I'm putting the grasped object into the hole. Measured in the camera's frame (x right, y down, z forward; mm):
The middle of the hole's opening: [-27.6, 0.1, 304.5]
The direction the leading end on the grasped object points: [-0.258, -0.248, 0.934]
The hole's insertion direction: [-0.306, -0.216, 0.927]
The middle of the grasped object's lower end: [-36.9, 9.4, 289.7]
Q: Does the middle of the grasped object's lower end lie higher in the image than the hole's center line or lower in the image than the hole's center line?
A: Lower

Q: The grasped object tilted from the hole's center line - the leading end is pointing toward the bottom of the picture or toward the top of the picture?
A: Up

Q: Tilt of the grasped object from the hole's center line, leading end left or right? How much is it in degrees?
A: Right, 2.9 deg

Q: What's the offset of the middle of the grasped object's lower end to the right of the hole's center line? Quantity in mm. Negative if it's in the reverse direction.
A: -13.9
